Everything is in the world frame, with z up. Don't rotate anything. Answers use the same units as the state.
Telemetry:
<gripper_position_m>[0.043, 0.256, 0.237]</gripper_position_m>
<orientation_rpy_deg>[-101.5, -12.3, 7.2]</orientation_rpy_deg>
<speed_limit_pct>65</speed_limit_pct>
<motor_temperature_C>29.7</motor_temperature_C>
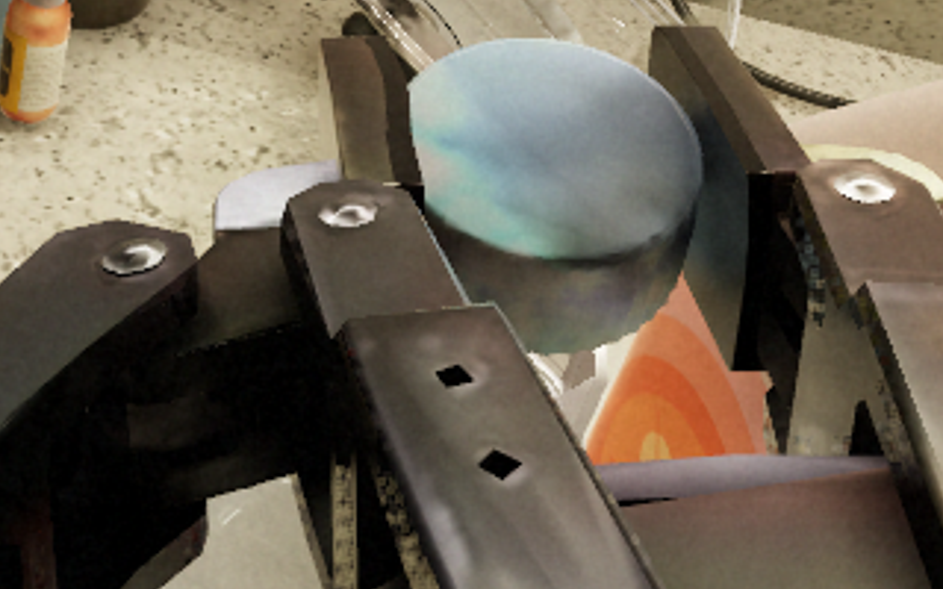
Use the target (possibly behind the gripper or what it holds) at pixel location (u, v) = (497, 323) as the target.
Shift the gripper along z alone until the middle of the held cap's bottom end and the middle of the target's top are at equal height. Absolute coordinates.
[0.043, 0.256, 0.224]
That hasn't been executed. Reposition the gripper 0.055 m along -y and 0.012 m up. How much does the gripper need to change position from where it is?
[0.000, -0.055, 0.012]
